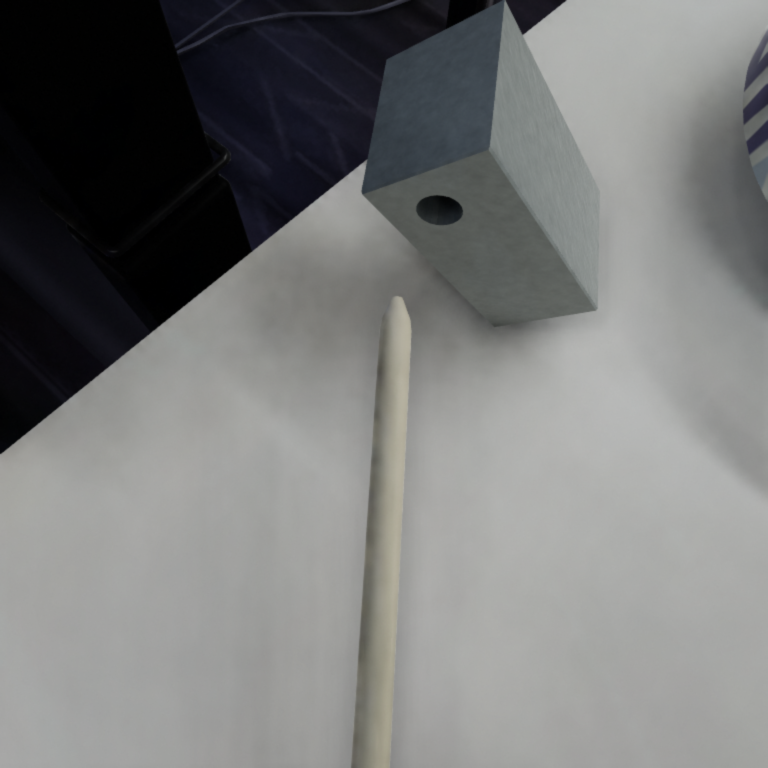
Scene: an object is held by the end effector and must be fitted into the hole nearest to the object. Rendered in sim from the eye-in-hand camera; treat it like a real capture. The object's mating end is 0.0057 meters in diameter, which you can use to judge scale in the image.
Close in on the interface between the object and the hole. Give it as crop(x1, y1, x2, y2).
crop(250, 120, 590, 460)
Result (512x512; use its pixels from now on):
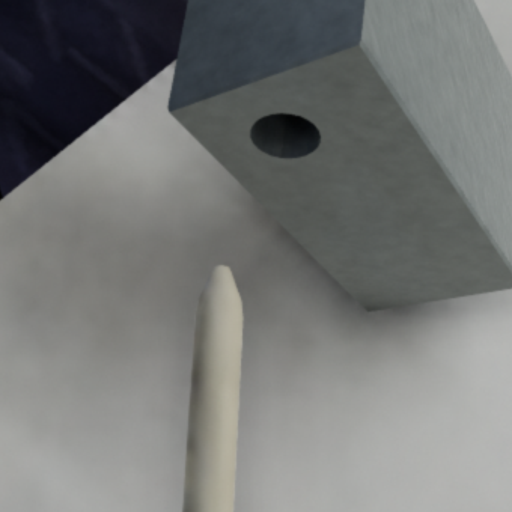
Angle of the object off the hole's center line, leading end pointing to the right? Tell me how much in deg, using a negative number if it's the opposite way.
-5
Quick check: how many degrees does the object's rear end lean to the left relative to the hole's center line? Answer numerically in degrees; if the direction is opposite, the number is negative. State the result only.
-5
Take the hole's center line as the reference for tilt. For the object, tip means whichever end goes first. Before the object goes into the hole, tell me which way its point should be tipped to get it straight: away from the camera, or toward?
Away
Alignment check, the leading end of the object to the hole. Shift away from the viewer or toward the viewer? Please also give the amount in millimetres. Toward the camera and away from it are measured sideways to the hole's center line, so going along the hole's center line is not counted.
Toward, 5 mm
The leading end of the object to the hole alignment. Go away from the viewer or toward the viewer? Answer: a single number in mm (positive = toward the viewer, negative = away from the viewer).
5
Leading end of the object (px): (221, 268)
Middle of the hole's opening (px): (285, 136)
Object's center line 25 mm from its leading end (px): (209, 477)
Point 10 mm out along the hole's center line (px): (275, 207)
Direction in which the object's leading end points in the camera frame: [0.06, -0.97, 0.24]
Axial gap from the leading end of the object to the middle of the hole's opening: 16 mm
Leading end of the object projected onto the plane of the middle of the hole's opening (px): (239, 153)
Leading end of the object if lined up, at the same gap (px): (269, 255)
